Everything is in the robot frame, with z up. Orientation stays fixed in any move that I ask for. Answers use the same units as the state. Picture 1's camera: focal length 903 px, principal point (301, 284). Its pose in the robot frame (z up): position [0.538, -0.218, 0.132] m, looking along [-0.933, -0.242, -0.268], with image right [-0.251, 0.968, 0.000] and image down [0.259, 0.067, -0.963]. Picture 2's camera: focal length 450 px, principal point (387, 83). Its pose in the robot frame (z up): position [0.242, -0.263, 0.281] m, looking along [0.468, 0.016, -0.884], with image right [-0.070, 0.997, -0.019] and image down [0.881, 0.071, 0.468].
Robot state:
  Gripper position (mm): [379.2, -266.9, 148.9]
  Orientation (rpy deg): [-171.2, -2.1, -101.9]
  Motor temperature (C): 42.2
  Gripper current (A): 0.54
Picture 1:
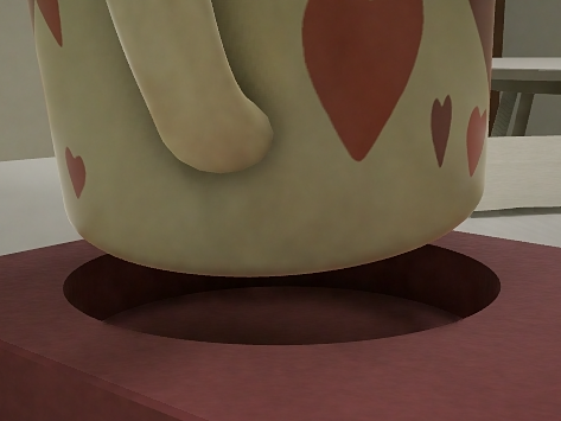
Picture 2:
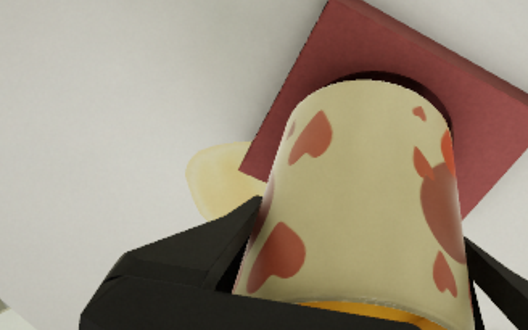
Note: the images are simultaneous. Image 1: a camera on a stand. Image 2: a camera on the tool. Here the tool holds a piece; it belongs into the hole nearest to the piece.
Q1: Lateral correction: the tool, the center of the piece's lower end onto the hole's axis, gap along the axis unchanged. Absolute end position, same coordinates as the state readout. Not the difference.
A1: [387.5, -263.3, 148.9]

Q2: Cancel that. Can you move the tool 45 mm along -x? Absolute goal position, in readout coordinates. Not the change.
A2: [334.2, -266.9, 148.9]
